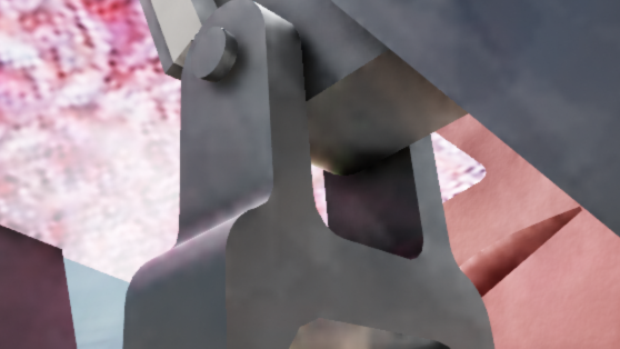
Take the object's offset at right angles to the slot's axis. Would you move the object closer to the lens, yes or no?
Yes
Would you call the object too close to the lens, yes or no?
No
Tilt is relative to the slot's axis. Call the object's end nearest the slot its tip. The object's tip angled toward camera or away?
toward
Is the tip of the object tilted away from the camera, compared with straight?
No
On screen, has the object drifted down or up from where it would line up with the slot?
Up
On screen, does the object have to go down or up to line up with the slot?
Down
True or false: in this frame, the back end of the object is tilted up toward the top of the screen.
True
